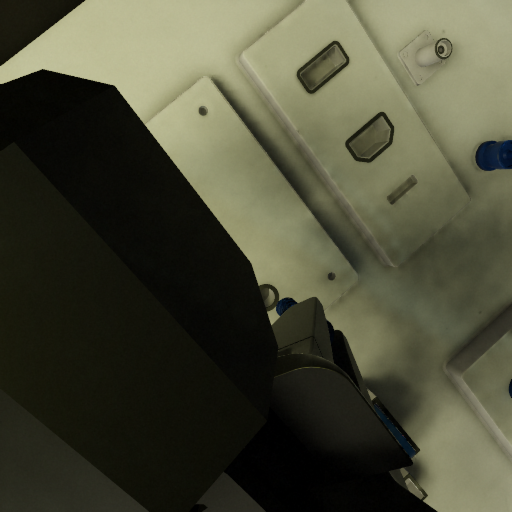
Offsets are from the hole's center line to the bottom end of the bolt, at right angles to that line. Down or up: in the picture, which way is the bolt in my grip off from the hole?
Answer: up
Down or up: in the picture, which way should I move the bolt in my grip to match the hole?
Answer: down
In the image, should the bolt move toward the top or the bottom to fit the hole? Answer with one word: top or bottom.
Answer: bottom
